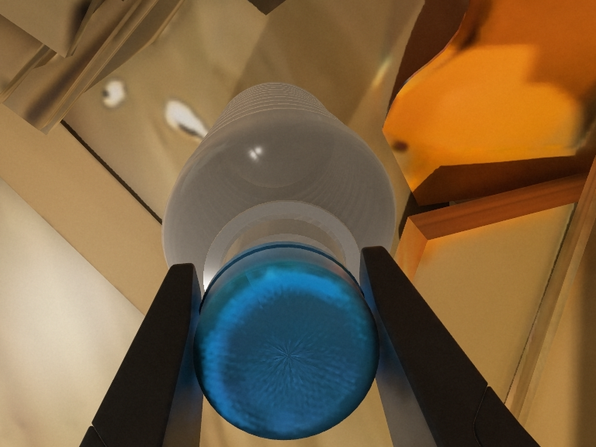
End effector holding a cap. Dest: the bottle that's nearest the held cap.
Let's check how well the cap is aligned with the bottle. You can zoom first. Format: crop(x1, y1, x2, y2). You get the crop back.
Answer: crop(180, 147, 480, 447)
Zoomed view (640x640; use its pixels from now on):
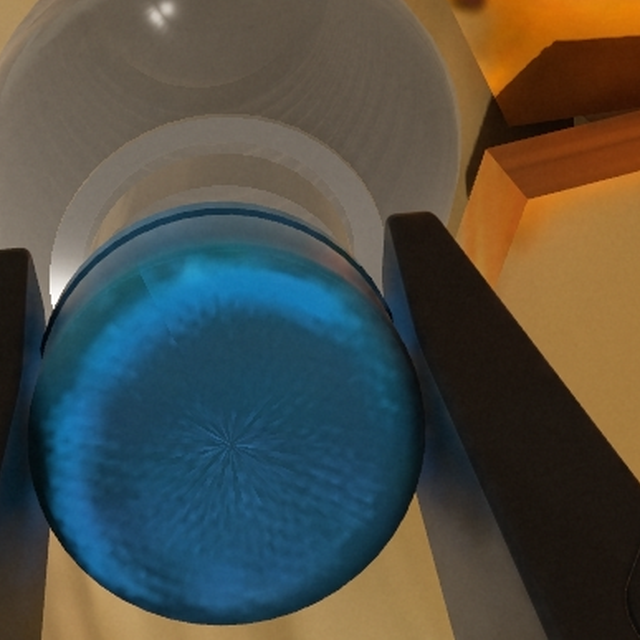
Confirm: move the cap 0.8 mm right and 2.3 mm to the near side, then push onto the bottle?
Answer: Not yet. Swing the cap's rear end 9° to the far side, pivoting on its leading end. Then make that move, and slide it straight on.
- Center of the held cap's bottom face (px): (221, 380)
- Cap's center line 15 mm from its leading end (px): (231, 439)
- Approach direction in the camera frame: [-0.08, -0.30, 0.95]
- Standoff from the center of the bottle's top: 8.0 mm
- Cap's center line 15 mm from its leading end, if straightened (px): (233, 466)
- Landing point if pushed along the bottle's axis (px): (215, 341)
